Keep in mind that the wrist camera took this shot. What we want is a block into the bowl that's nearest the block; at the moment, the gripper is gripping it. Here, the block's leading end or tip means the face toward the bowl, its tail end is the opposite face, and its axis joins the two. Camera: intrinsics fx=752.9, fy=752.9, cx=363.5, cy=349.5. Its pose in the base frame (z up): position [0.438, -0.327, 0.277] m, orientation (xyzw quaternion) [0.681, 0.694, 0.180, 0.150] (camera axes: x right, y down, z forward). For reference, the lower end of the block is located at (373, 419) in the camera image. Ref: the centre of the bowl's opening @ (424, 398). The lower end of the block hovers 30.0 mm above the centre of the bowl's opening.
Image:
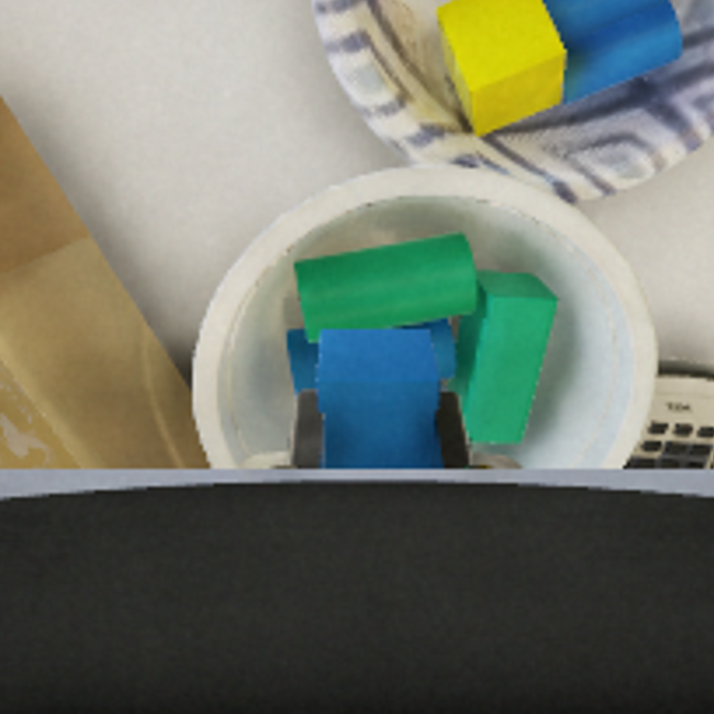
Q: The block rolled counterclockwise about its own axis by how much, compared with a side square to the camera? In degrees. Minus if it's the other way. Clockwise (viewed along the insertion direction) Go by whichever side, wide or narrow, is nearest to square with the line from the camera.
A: -3.4
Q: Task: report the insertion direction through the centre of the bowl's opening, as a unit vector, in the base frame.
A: [0.00, 0.00, -1.00]
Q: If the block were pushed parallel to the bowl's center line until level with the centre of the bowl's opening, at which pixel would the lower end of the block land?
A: (369, 370)
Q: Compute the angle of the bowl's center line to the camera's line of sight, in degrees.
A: 31.4°
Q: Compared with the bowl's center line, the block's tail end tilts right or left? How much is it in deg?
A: left, 1.1°
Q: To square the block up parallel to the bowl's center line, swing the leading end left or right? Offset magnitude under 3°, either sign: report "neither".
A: neither
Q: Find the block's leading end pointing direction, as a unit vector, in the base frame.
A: [-0.01, 0.02, -1.00]
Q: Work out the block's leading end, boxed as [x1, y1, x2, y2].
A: [320, 326, 429, 501]
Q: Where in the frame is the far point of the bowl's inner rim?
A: (445, 554)
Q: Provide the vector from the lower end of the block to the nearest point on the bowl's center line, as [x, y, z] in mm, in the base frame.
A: [10.4, 18.8, 0.0]
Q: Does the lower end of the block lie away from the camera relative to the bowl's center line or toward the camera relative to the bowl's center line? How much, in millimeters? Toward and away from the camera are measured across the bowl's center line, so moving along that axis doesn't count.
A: toward, 13.6 mm
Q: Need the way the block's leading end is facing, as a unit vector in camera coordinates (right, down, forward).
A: [-0.02, -0.46, 0.89]
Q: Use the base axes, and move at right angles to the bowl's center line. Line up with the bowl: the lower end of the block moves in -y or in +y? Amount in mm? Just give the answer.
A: +y, 18.8 mm
